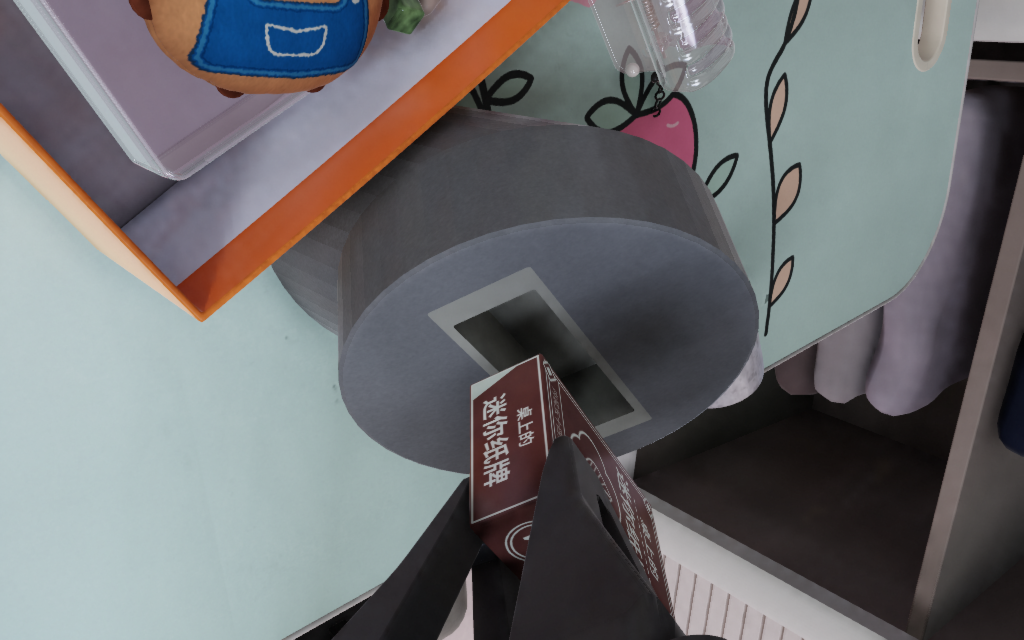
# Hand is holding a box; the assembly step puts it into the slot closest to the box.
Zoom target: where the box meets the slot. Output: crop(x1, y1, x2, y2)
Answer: crop(320, 200, 740, 620)
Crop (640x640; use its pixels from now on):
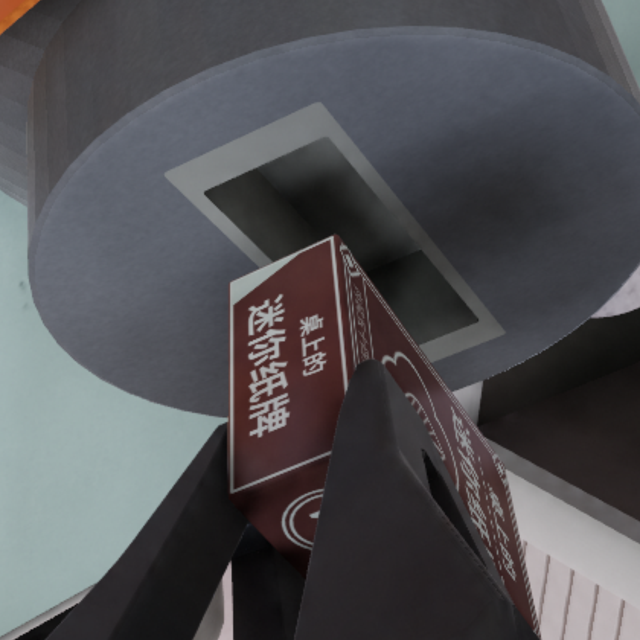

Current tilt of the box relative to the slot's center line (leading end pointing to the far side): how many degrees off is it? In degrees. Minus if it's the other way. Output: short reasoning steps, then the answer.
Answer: If it were straight, the box would be seen about 60° from end-on
It's seen about 47° from end-on
Its back end leans 60 - 47 = 13° to the near side, so its leading end points to the far side
Final answer: 13

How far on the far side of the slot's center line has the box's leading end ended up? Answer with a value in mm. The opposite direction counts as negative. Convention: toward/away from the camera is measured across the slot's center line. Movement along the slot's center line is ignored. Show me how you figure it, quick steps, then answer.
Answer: Leading end at [375, 378], slot at [353, 262]
Gap along the axis ≈ 21.0 mm
Pushed straight in, it lands at [353, 273]
Its miss has a component of 10.6 px to the far side
Scale that way ≈ 3.32 px/mm
Offset = 10.6 / 3.32 = 3.2 mm
Final answer: 3.2

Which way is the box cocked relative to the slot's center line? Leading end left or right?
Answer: Right

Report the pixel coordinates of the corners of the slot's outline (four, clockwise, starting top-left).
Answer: [201, 192], [327, 135], [480, 321], [374, 362]

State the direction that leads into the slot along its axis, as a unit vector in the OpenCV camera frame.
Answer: [-0.14, -0.77, 0.63]

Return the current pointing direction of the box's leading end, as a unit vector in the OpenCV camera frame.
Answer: [-0.04, -0.61, 0.79]
